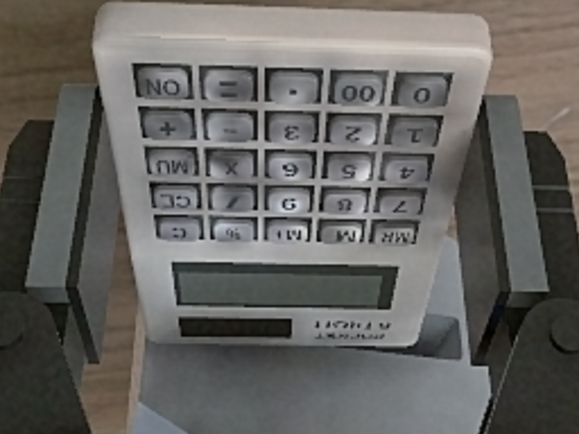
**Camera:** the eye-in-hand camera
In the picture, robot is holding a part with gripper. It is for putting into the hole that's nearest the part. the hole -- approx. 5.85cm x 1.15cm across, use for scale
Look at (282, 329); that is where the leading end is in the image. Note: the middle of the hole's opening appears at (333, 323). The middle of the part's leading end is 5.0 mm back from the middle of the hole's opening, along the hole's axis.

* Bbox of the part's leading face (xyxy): [148, 311, 414, 348]
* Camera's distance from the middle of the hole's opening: 22.1 cm
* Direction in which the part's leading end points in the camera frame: [-0.07, 0.56, 0.83]
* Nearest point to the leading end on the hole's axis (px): (339, 311)
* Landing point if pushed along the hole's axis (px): (277, 342)
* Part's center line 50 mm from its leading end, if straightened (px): (344, 178)

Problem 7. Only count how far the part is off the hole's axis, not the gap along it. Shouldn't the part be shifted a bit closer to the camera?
No

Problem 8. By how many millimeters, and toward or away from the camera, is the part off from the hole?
10 mm toward the camera.

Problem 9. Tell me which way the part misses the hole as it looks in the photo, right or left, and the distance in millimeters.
Left, 9 millimeters

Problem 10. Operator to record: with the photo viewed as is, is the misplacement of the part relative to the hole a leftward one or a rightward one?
Leftward

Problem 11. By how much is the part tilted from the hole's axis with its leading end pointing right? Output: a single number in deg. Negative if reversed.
9

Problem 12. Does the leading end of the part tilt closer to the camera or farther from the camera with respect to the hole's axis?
Farther

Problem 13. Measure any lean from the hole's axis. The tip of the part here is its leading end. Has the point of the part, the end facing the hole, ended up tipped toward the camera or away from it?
Away from it
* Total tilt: 11°
